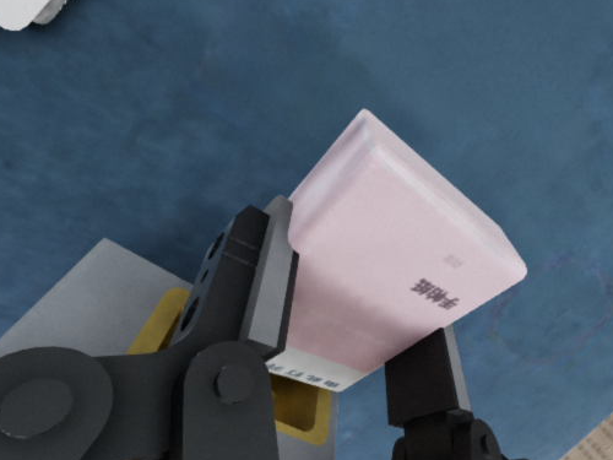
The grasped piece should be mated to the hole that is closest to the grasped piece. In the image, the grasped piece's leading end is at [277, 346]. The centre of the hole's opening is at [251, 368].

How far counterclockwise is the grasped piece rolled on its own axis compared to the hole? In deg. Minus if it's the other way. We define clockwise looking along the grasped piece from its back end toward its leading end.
7
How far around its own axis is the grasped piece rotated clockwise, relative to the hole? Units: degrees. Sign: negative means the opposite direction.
-7
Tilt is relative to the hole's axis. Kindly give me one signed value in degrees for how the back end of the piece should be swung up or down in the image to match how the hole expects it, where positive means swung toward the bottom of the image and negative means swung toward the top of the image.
+4°
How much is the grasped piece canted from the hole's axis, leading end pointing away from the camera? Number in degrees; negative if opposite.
0
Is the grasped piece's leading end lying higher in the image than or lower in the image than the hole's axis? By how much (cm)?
higher, 0.1 cm
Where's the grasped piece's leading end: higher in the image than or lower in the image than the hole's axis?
higher
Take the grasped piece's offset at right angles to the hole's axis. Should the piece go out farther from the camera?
No
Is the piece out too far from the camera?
Yes
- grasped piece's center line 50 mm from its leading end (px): [381, 257]
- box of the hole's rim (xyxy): [146, 298, 321, 435]
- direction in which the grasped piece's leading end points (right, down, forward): [-0.65, 0.61, 0.46]
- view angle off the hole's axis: 37°
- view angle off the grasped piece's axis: 42°
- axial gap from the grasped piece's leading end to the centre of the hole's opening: 0.6 cm
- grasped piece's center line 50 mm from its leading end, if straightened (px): [389, 268]
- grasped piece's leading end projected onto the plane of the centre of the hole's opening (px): [266, 354]
